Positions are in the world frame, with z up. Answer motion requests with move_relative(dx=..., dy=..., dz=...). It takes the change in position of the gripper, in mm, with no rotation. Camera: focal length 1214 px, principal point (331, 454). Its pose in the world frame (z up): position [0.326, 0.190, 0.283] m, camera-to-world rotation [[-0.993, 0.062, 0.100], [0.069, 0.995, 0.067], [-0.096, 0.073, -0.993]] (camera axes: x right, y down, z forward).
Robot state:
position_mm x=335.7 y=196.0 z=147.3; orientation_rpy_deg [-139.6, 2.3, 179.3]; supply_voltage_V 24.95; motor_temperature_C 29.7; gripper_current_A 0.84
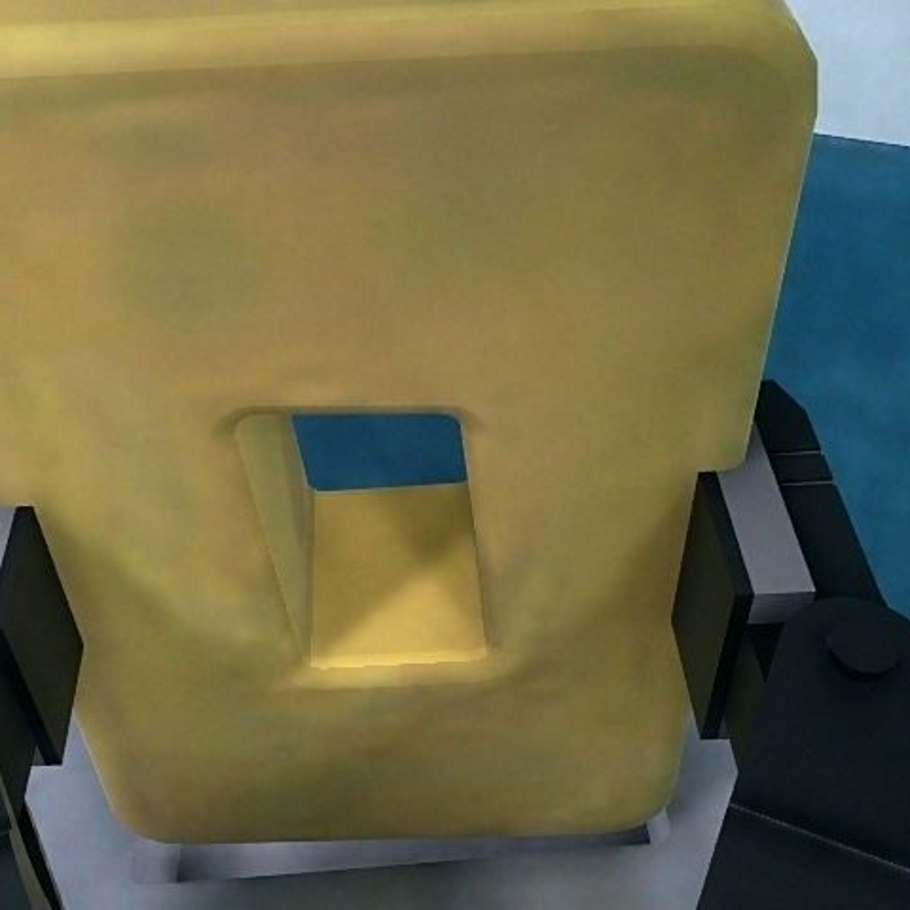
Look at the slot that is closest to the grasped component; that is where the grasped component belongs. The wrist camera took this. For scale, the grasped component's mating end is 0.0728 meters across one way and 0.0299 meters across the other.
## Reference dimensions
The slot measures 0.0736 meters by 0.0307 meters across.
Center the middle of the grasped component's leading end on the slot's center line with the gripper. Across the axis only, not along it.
move_relative(dx=-0.3, dy=0.0, dz=0.0)

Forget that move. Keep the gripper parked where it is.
move_relative(dx=0.0, dy=0.0, dz=0.0)

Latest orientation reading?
[-139.6, 2.3, 179.3]
